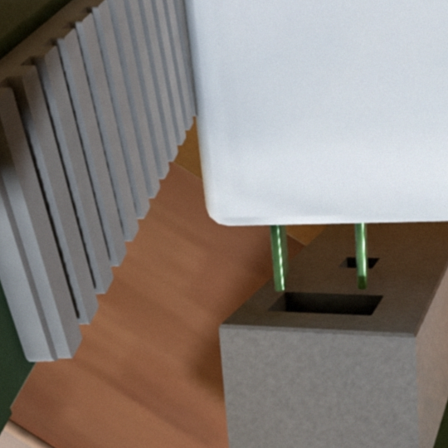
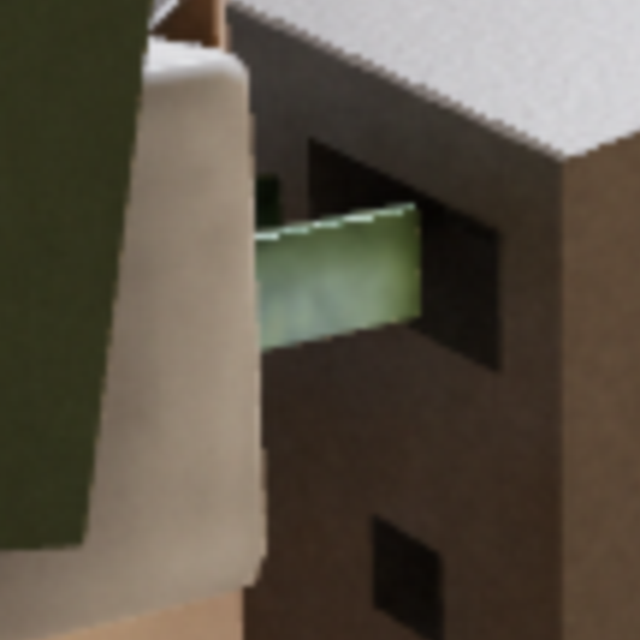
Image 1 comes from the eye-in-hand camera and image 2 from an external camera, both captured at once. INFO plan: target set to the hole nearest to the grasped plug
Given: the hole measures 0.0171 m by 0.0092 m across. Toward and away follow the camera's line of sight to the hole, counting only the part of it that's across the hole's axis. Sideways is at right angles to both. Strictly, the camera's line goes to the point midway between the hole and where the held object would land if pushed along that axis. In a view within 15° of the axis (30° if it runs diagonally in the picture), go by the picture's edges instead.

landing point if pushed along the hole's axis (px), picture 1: (324, 307)
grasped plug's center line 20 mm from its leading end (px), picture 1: (315, 161)
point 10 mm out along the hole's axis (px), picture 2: (272, 304)
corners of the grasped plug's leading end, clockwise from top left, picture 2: (268, 172), (420, 207), (424, 317), (271, 276)
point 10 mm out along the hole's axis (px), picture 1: (323, 243)
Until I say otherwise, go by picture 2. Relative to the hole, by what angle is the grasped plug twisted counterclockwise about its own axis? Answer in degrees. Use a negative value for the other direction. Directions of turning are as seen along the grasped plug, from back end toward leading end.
11.5
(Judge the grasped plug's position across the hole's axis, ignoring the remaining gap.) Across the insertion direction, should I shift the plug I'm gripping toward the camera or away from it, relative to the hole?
I should shift it away from the camera.
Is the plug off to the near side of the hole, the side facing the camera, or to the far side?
near
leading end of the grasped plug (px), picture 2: (344, 242)
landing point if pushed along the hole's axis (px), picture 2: (399, 221)
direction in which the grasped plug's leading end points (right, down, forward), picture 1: [0.02, 0.93, 0.36]
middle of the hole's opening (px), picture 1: (326, 303)
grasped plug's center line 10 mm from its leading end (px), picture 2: (208, 269)
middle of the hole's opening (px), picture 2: (401, 253)
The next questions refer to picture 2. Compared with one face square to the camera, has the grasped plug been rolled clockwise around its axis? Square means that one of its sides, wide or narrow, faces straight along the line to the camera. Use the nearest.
yes
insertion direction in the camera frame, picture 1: [0.03, 0.97, 0.22]
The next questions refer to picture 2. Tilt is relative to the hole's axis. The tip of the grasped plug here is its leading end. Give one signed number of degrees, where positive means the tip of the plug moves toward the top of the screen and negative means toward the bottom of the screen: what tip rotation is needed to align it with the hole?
8.0
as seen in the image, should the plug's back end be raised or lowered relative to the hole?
it should be lowered.
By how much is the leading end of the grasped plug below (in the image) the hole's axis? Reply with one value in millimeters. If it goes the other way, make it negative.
-1.8
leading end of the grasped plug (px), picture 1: (322, 281)
